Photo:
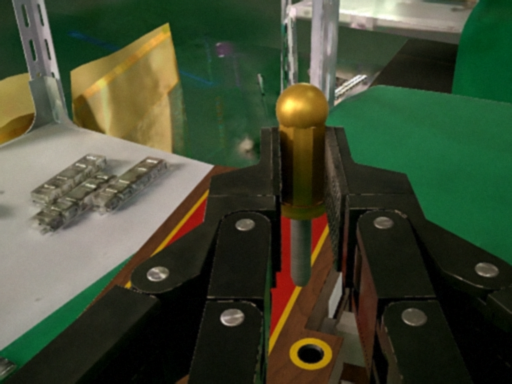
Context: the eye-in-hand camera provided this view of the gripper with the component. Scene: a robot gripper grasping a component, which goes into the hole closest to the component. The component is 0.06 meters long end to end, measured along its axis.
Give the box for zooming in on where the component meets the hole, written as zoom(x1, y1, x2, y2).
zoom(180, 154, 410, 384)
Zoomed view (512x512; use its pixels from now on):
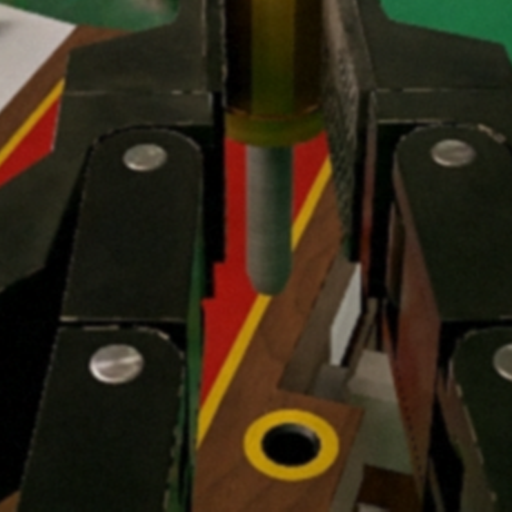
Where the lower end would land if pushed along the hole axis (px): x=271, y=413
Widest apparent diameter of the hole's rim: 53 px
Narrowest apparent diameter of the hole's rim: 39 px
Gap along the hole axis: 22.6 mm
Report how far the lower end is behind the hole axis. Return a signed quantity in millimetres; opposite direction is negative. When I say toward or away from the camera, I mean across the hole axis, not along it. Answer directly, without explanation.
+5.8
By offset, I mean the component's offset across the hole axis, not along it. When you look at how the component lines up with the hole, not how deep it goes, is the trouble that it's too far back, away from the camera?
Yes
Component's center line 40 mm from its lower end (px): x=271, y=5
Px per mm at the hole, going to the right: 7.3
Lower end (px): x=268, y=289
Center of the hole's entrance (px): x=291, y=444
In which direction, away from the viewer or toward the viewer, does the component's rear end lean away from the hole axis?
Away
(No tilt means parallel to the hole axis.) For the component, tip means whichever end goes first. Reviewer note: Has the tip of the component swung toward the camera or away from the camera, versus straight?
The tip has swung 8° toward the camera.
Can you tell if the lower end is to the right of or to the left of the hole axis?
Left
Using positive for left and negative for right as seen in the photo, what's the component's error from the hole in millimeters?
+2.7 mm
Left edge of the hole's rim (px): x=264, y=443
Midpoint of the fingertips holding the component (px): x=270, y=4
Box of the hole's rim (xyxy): [265, 424, 317, 463]
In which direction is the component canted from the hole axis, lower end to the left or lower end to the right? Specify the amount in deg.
Left, 1°
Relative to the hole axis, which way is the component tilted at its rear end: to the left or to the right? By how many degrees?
Right, 1°
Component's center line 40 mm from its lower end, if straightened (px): x=263, y=25
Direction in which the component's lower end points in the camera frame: [0.02, 0.92, 0.38]
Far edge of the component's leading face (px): x=268, y=279
